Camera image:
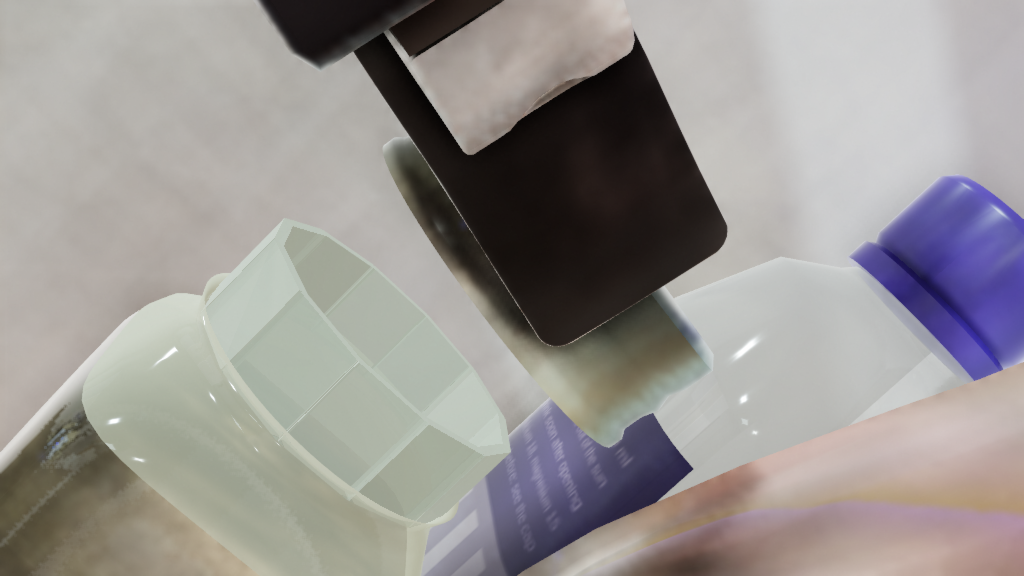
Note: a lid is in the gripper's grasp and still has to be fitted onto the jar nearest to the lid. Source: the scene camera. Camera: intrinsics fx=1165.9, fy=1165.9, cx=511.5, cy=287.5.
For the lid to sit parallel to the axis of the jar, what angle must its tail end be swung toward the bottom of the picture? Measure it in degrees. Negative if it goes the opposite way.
-7
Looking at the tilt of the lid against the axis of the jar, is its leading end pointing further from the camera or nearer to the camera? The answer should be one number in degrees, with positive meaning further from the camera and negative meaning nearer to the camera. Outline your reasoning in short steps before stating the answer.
If it were straight, the lid would be seen about 81° from end-on
It's seen about 83° from end-on
Its tail end leans 83 - 81 = 2° further from the camera, so its leading end points nearer to the camera
=> -2
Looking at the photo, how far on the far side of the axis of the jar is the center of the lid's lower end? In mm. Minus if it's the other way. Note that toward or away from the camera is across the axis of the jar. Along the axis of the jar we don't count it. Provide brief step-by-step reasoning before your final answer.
Leading end at (499,295), jar at (397,334)
Gap along the axis ≈ 12.0 mm
Pushed straight on, it lands at (429,362)
Its miss has a component of 3.3 px further from the camera
Scale that way ≈ 2.03 px/mm
Offset = 3.3 / 2.03 = 1.6 mm
=> 1.6
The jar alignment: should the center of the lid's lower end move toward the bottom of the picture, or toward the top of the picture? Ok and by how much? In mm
5.1 mm up
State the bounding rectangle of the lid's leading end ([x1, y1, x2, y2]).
[381, 145, 610, 449]
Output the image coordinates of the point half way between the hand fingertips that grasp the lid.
(552,200)
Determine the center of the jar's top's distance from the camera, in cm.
14.2 cm
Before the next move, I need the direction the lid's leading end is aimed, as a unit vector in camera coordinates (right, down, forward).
[-0.80, 0.59, 0.12]
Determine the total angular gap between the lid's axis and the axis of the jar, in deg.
8
